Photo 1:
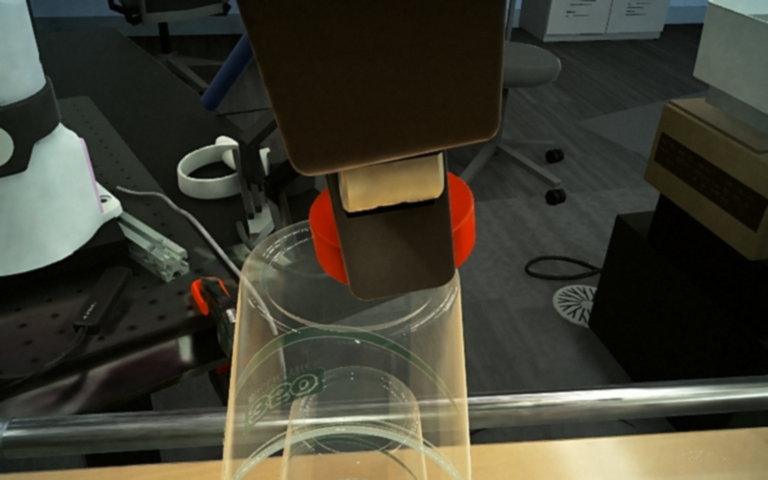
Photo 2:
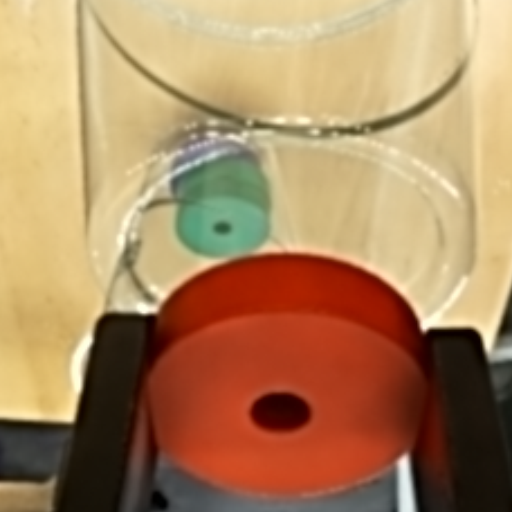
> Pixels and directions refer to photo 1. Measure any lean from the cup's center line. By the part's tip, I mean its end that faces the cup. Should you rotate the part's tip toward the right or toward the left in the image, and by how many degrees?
Toward the left, 9°
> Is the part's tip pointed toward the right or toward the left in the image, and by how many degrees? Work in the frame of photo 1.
Toward the right, 9°
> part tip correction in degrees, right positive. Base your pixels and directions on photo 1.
-9
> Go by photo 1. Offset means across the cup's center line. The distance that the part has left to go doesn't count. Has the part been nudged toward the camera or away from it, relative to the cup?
Away from it
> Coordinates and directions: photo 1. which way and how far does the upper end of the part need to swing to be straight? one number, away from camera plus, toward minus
+3°
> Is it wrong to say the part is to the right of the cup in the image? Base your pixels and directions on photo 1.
No
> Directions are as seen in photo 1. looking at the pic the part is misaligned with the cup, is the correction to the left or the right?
to the left
